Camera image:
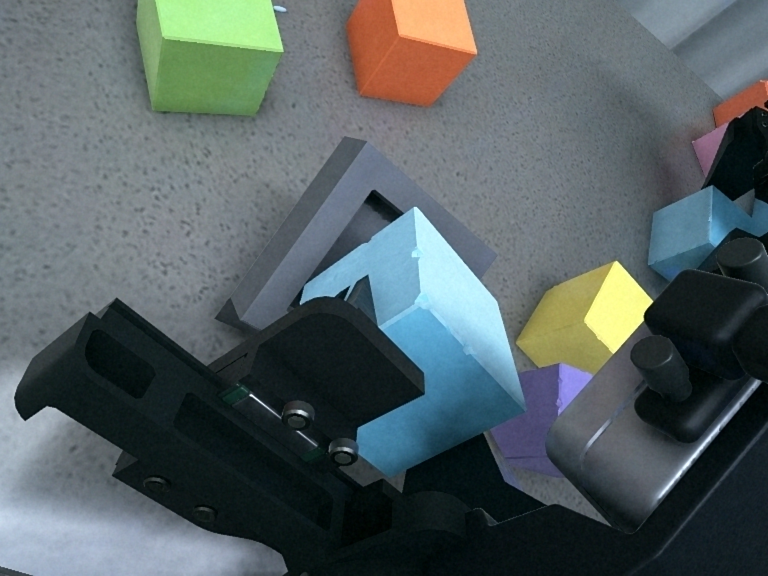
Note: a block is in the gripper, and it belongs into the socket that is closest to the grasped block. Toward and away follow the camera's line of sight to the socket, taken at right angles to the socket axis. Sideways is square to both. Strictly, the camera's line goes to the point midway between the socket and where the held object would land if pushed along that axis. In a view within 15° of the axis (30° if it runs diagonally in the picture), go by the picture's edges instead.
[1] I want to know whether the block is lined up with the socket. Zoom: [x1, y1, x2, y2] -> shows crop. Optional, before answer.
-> [210, 130, 550, 470]
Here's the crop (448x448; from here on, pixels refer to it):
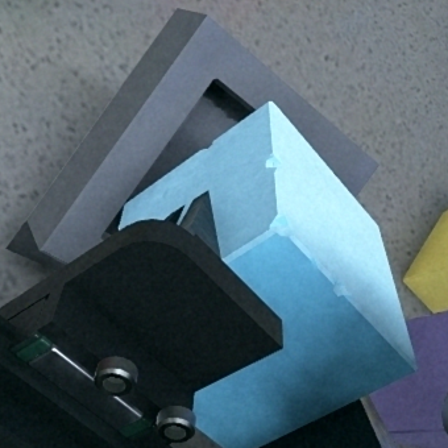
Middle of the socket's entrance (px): [226, 205]
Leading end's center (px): [251, 215]
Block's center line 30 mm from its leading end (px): [253, 279]
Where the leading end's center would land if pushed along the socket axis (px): [230, 198]

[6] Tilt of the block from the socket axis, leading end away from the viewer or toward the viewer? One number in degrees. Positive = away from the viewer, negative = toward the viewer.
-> +7.8

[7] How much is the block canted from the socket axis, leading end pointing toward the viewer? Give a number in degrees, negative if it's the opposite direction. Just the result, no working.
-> -7.8

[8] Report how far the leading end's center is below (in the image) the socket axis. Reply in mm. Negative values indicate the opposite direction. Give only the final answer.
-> -2.7

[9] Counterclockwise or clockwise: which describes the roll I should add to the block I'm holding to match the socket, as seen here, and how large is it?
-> Counterclockwise, 8.6°.

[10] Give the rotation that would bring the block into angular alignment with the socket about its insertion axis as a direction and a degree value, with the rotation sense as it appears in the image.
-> anticlockwise 8.6 deg

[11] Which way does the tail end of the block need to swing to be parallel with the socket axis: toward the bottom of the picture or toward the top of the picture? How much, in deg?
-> Up, 26.4 degrees
